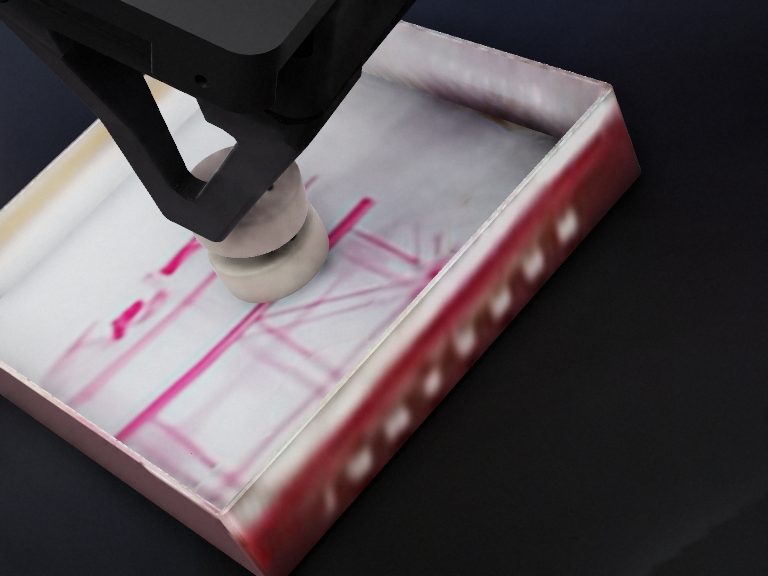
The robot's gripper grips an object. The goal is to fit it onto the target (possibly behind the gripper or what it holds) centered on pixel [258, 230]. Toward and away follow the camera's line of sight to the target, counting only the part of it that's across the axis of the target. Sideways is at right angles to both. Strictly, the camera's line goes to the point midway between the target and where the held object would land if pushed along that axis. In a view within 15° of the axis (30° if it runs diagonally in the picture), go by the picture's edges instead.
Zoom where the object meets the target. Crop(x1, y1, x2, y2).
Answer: crop(190, 130, 390, 330)
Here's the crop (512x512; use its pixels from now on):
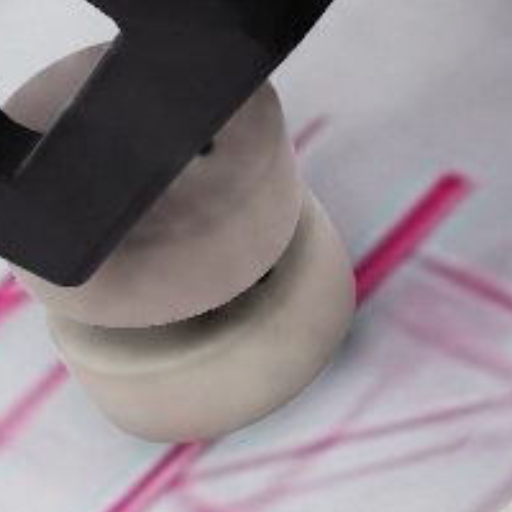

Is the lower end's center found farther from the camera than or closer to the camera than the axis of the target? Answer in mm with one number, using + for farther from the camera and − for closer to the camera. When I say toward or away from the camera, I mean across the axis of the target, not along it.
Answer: -1.1

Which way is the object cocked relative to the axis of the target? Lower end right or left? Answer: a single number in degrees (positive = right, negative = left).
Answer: -12

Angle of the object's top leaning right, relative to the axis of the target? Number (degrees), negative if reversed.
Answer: 12

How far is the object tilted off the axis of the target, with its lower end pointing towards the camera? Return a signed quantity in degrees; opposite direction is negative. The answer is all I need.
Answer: -6

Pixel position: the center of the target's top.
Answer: (176, 257)

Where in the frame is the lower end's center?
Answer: (153, 221)

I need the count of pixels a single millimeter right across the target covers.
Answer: 11.4

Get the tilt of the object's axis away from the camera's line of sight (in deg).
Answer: 47

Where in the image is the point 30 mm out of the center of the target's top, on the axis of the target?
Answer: (28, 14)

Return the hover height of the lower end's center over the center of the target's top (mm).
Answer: 5.6

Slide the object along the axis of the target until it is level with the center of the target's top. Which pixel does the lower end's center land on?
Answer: (179, 264)
